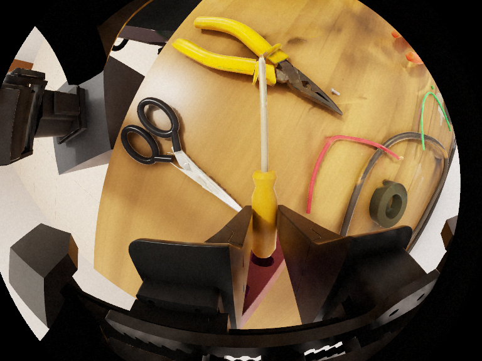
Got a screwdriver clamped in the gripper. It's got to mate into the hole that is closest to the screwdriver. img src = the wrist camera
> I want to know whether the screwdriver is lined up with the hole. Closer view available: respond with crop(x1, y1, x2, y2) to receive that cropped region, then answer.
crop(180, 170, 330, 320)
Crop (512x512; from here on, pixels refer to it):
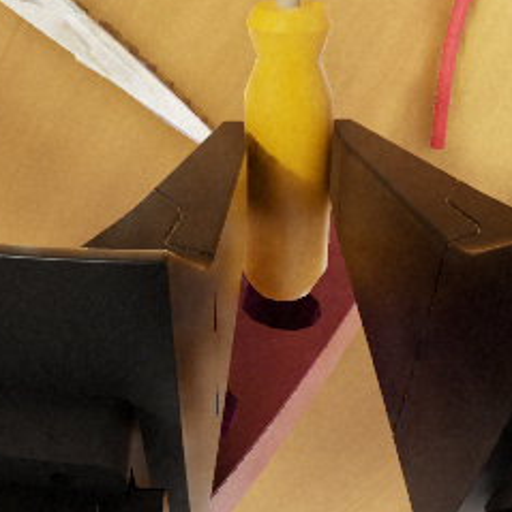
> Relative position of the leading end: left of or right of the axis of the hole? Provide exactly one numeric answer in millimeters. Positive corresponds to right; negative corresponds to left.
-0.4
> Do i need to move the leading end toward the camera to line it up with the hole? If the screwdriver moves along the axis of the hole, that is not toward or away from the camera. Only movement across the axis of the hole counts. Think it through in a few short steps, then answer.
Leading end at (283, 287), hole at (280, 304)
Gap along the axis ≈ 10.3 mm
Pushed straight in, it lands at (271, 324)
Its miss has a component of 22.1 px toward the camera
Scale that way ≈ 2.64 px/mm
Offset = 22.1 / 2.64 = 8.4 mm
Answer: no
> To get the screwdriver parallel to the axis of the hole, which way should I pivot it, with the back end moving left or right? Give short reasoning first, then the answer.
Leading end at (283, 287)
50 mm back along its center line: (289, 51)
If it were straight, that would be at (343, 52)
The difference has a component of 52.2 px left
At about 5.72 px/mm, that's 52.2 / 5.72 = 9.1 mm
Its back end leans asin(9.1 / 50) = 10° that way, so its leading end points right
Answer: right
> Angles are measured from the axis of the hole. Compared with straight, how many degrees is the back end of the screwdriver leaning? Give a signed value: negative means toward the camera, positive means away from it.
-5°
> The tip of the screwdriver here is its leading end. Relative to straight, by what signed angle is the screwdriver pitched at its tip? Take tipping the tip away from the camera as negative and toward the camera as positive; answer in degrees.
-5°
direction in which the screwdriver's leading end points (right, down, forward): [0.03, 0.97, 0.24]
